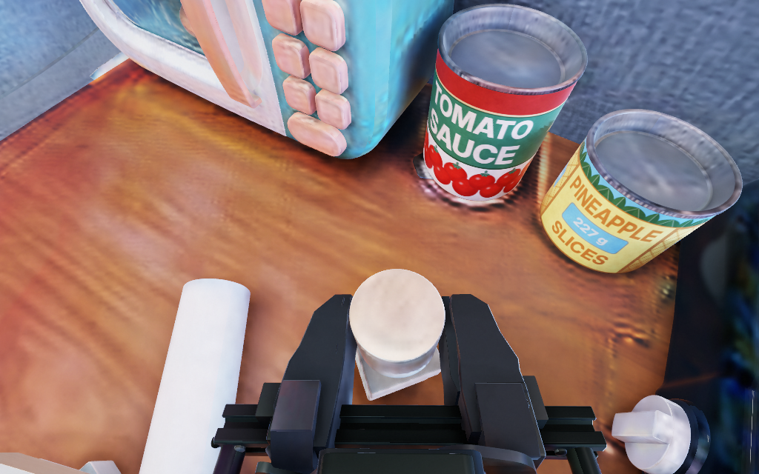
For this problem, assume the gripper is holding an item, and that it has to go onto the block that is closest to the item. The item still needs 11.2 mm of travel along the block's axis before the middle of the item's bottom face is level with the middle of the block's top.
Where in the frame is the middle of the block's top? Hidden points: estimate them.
(395, 344)
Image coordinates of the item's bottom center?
(397, 336)
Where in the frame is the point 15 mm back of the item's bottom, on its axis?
(396, 325)
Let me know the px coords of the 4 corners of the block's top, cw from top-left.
(348, 323), (417, 299), (446, 367), (371, 395)
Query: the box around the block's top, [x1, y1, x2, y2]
[348, 299, 446, 395]
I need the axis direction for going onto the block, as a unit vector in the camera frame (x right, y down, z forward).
[-0.02, 0.50, 0.87]
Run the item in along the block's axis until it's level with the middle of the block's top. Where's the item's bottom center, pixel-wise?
(395, 343)
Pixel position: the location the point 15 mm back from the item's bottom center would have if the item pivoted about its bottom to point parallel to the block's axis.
(399, 325)
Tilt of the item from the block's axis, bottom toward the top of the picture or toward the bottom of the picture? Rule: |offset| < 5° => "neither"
neither
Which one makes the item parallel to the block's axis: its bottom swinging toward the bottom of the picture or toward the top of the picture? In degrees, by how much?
0°
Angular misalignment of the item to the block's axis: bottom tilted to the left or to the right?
right
